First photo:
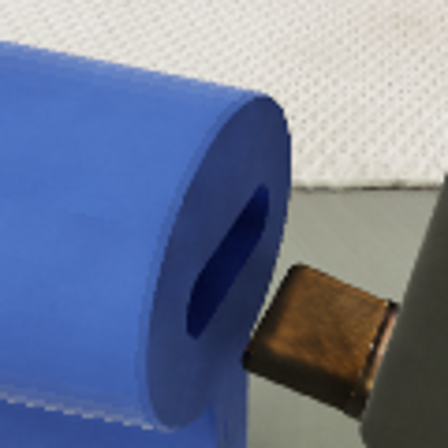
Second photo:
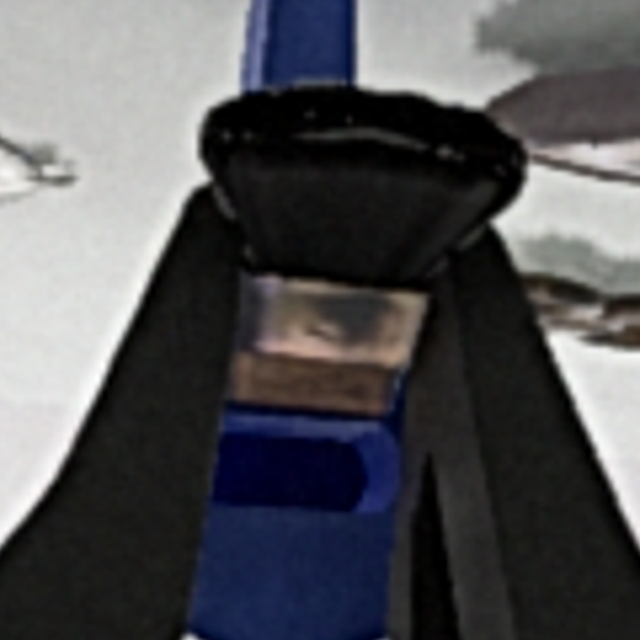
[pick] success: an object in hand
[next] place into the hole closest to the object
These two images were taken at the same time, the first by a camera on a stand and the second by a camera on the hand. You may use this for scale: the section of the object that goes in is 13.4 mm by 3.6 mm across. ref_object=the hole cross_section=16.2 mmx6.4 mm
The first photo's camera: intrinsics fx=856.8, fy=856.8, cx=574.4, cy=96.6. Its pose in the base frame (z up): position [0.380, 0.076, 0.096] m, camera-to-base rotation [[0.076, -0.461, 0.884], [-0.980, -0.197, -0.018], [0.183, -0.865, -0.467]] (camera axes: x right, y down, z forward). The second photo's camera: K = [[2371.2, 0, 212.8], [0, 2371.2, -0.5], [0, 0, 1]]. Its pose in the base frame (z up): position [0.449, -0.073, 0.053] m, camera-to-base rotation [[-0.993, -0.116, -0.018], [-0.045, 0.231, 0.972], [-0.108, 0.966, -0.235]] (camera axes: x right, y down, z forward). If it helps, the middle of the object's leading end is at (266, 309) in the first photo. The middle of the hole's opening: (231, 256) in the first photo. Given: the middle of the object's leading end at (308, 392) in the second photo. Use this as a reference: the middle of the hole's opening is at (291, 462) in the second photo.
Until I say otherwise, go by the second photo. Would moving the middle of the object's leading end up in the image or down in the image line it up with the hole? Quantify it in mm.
4.8 mm down

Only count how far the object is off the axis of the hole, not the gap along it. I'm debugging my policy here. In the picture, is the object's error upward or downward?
Upward

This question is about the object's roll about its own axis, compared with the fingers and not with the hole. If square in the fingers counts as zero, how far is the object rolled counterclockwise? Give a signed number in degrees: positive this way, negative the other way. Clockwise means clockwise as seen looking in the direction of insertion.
0
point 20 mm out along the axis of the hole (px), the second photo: (314, 449)
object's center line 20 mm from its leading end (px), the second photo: (336, 270)

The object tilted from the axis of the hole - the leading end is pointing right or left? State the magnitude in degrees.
1° left

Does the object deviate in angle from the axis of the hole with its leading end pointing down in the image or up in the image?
down

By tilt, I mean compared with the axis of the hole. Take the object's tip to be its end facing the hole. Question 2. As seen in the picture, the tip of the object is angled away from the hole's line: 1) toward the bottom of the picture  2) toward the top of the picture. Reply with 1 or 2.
1
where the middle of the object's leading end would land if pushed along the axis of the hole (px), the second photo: (304, 395)
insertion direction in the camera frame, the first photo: [-0.98, -0.20, -0.02]
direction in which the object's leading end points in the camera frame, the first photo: [-0.87, -0.45, -0.18]
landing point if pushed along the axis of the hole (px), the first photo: (229, 302)
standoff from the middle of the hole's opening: 3.3 mm

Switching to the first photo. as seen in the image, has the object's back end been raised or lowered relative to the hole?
it's been lowered.

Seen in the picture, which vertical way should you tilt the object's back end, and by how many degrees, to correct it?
Up, 12°

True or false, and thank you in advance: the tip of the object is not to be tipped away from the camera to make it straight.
False
